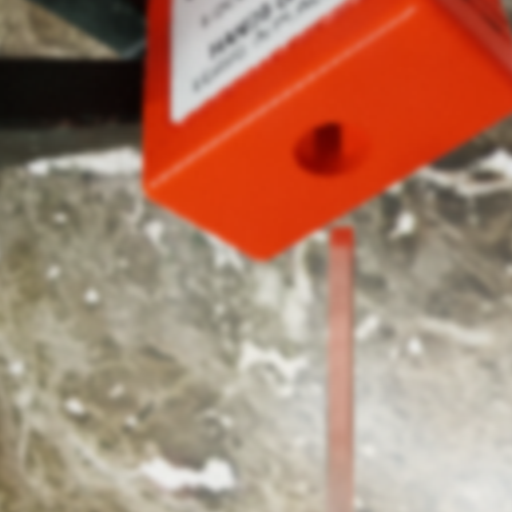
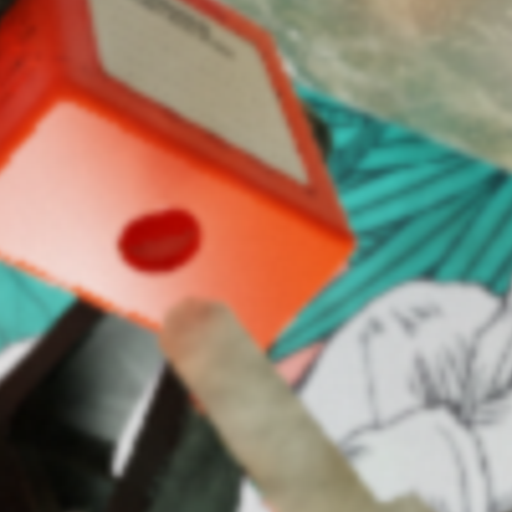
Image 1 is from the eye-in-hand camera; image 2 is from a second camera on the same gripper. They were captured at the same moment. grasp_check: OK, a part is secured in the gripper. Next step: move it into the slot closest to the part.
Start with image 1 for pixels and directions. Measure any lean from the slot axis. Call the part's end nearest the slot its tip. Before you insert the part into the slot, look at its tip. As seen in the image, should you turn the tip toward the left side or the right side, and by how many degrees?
The left side, 8 degrees
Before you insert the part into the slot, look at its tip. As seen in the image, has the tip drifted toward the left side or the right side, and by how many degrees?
The right side, 8 degrees
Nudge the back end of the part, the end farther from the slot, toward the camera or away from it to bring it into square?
Toward the camera
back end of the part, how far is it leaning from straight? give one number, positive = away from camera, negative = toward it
+17°
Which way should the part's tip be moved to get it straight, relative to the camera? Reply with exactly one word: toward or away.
away
